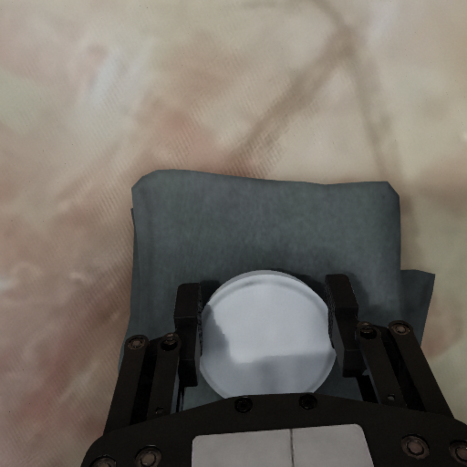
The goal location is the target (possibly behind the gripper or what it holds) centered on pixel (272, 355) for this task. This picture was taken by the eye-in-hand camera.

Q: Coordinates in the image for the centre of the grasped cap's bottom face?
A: [263, 333]

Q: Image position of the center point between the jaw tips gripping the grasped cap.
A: [263, 305]

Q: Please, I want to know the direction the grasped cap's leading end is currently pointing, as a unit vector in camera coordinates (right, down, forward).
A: [0.00, -0.18, 0.98]

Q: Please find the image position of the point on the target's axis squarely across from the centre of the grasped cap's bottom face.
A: [274, 368]

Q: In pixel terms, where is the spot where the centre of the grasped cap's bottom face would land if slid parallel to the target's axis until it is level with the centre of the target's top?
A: [262, 322]

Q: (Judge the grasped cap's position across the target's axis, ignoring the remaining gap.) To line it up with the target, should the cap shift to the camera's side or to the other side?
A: the other side

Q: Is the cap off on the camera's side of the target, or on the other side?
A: the camera's side

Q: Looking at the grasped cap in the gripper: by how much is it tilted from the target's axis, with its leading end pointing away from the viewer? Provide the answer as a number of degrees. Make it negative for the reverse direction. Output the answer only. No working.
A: +3.4

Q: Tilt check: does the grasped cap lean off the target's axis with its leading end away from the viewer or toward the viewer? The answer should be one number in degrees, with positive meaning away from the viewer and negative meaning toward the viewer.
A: +3.4

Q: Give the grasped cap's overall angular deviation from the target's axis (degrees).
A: 3.5°

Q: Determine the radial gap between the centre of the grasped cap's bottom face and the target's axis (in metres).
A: 0.0151 m
